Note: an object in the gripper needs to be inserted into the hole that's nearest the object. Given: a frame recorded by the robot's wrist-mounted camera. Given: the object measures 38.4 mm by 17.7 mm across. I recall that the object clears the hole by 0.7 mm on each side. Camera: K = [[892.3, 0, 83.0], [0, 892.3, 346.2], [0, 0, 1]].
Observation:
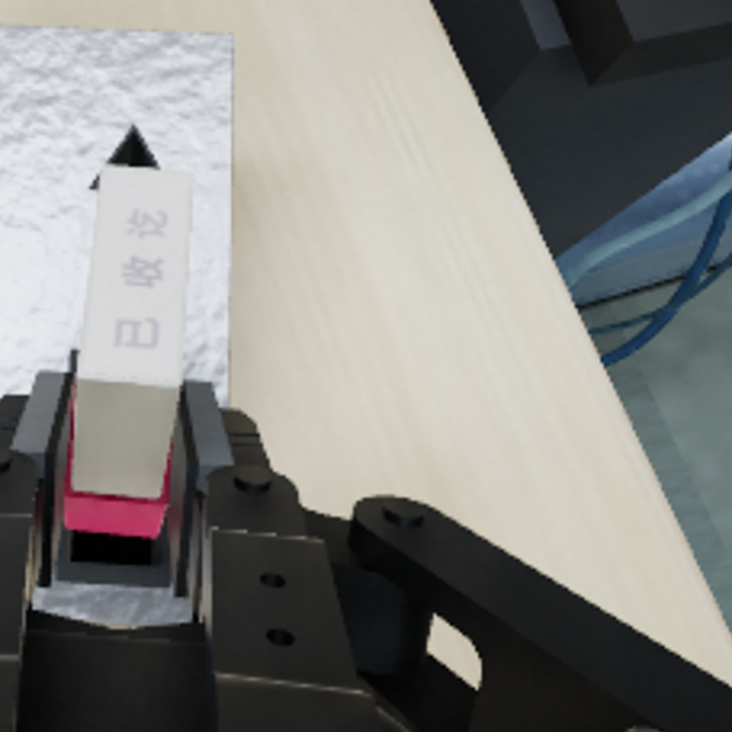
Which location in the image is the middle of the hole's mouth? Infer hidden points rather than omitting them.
(118, 464)
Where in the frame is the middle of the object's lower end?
(119, 438)
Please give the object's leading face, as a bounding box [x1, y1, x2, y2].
[64, 346, 170, 538]
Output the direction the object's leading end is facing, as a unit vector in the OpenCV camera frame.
[0.00, 0.44, 0.90]
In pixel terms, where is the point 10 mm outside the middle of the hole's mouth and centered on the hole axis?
(120, 457)
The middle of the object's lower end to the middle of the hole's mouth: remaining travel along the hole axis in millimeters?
Can't tell exactly when looking along the axis: roughly 1 to 21 mm. A look from the side would settle it.
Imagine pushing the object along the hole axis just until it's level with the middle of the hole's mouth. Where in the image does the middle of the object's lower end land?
(118, 444)
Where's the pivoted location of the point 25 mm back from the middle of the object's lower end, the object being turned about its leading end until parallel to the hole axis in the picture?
(123, 414)
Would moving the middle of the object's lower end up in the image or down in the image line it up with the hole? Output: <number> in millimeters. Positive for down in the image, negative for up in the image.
4.1
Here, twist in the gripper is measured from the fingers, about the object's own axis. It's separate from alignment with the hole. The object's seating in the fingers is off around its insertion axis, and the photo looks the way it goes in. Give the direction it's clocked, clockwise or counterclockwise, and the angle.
clockwise, 2°
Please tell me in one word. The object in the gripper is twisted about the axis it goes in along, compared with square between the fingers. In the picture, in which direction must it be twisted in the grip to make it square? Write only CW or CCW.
CCW
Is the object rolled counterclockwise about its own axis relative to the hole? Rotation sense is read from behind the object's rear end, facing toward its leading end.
no
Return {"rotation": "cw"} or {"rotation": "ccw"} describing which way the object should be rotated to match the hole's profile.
{"rotation": "ccw"}
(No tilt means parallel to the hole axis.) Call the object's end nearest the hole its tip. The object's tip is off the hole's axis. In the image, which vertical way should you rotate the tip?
Up
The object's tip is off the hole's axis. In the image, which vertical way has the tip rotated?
Down
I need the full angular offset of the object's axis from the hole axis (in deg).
11
